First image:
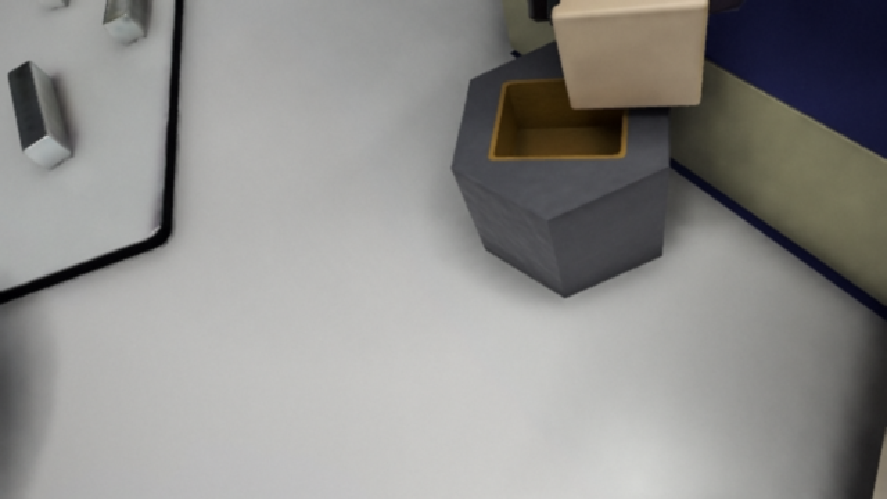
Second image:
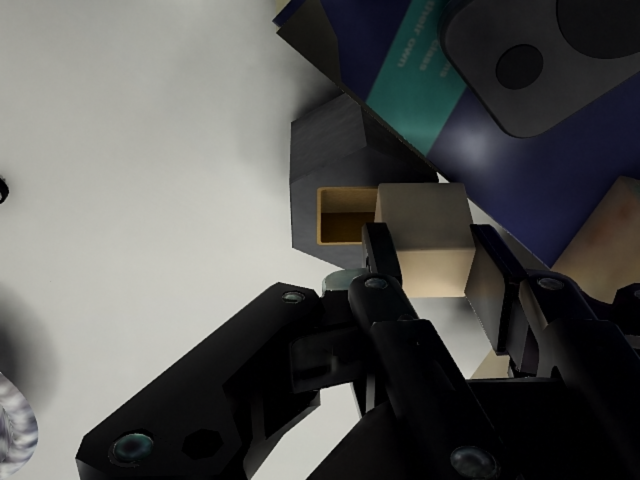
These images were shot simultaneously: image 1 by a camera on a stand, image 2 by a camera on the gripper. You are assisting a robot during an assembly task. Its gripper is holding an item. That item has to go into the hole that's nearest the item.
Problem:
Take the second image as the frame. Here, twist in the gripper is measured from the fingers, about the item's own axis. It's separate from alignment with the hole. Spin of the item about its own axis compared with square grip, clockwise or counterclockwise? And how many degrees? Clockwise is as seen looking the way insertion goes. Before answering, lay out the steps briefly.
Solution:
Across its leading end, its midline runs from (375, 207) to (457, 206)
Square in the fingers, that would run from (375, 208) to (457, 206)
So it's rolled about 1° clockwise
Final answer: clockwise, 1 degree
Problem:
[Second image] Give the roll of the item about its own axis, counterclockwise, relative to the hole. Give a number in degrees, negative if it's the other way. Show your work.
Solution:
Across its leading end, its midline runs from (375, 207) to (457, 206)
Matched to the hole, that would run from (375, 207) to (457, 206)
So it's rolled about 0°
Final answer: 0
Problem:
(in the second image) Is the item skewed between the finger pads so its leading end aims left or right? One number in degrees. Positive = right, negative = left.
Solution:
-1
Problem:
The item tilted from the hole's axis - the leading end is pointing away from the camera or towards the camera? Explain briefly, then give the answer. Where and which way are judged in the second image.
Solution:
Leading end at (416, 207)
20 mm back along its center line: (426, 252)
If it were straight, that would be at (426, 247)
The difference has a component of 4.8 px away from the camera
At about 2.46 px/mm, that's 4.8 / 2.46 = 2.0 mm
Its back end leans asin(2.0 / 20) = 6° that way, so its leading end points towards the camera
Final answer: towards
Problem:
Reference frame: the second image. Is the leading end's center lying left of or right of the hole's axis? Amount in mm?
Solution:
right, 18.1 mm
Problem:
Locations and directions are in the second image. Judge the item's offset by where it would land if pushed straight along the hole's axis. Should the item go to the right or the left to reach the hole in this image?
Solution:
The left
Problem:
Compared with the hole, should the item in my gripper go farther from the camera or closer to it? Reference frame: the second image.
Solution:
It should go farther from the camera.
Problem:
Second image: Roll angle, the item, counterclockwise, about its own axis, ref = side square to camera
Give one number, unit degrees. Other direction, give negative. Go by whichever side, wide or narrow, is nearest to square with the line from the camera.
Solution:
-16
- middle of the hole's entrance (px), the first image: (559, 117)
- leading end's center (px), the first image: (635, 69)
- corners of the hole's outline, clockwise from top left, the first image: (506, 83), (625, 77), (620, 155), (493, 156)
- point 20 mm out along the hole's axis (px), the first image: (549, 52)
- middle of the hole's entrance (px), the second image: (362, 216)
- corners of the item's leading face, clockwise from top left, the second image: (377, 182), (463, 181), (451, 230), (372, 231)
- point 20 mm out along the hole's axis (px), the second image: (367, 255)
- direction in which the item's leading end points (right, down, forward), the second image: [-0.03, -0.72, 0.70]
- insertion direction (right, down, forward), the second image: [-0.02, -0.64, 0.76]
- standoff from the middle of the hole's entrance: 5.9 mm
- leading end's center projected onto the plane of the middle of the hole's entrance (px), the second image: (413, 196)
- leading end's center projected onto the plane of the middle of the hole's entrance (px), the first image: (635, 87)
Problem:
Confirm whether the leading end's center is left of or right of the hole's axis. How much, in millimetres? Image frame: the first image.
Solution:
right, 17.6 mm
